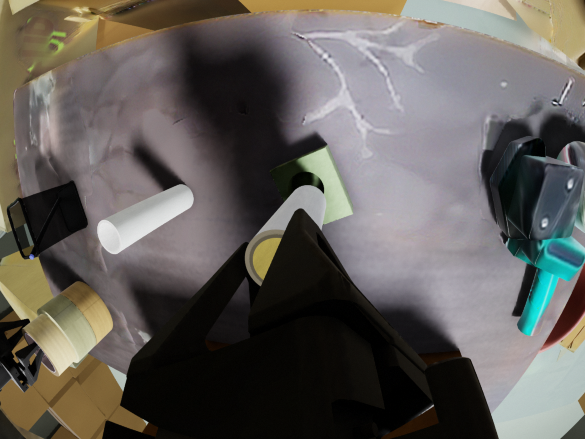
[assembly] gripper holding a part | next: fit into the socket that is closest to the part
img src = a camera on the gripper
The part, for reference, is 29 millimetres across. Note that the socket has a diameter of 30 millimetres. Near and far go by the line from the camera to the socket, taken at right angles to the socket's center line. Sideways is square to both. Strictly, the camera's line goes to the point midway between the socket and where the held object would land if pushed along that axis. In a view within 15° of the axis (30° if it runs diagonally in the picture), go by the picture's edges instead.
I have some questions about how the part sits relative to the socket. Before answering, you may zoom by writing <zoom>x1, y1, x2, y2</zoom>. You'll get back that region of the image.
<zoom>240, 160, 350, 270</zoom>
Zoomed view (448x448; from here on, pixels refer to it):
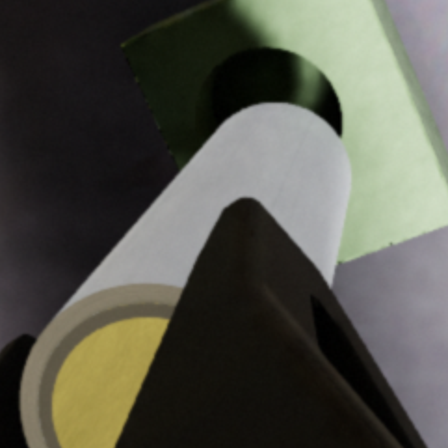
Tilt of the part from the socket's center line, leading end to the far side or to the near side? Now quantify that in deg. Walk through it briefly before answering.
If it were straight, the part would be seen about 19° from end-on
It's seen about 14° from end-on
Its rear end leans 19 - 14 = 5° to the near side, so its leading end points to the far side
Answer: 5° to the far side
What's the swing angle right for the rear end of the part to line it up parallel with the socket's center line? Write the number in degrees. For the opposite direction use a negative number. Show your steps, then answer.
Leading end at (276, 177)
10 mm back along its center line: (270, 189)
If it were straight, that would be at (268, 192)
The difference has a component of 0.0 px right
At about 5.43 px/mm, that's 0.0 / 5.43 = 0.0 mm
Its rear end leans asin(0.0 / 10) = 0° that way
Answer: 0
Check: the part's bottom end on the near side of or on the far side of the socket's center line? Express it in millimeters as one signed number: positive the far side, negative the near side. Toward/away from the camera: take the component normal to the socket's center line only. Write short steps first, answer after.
Leading end at (276, 177), socket at (267, 121)
Gap along the axis ≈ 10.6 mm
Pushed straight in, it lands at (283, 161)
Its miss has a component of 27.0 px to the far side
Scale that way ≈ 4.77 px/mm
Offset = 27.0 / 4.77 = 5.7 mm
Answer: 5.7
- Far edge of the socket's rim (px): (233, 183)
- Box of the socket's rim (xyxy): [194, 47, 342, 193]
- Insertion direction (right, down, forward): [0.20, -0.34, 0.92]
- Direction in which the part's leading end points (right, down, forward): [0.16, -0.28, 0.95]
